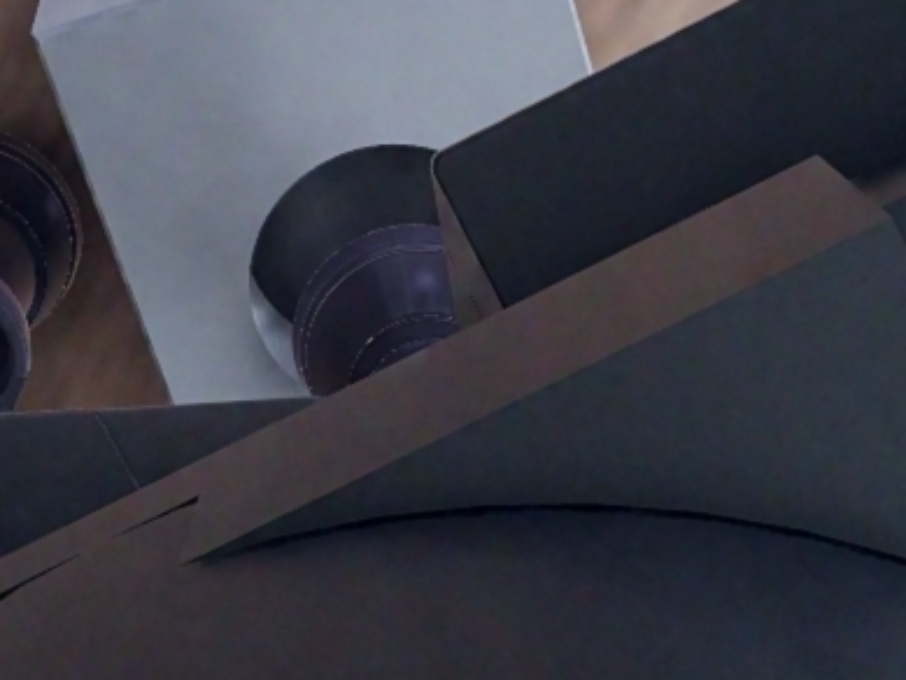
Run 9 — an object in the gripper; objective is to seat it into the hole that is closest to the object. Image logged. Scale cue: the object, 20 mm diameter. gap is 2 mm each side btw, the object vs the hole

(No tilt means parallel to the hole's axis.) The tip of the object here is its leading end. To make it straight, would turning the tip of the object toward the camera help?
No

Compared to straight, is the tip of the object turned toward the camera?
Yes

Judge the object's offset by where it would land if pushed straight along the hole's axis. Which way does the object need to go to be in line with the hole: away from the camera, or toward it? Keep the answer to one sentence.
It needs to go toward the camera.

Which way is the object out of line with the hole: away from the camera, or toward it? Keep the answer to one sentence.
It is out of line away from the camera.
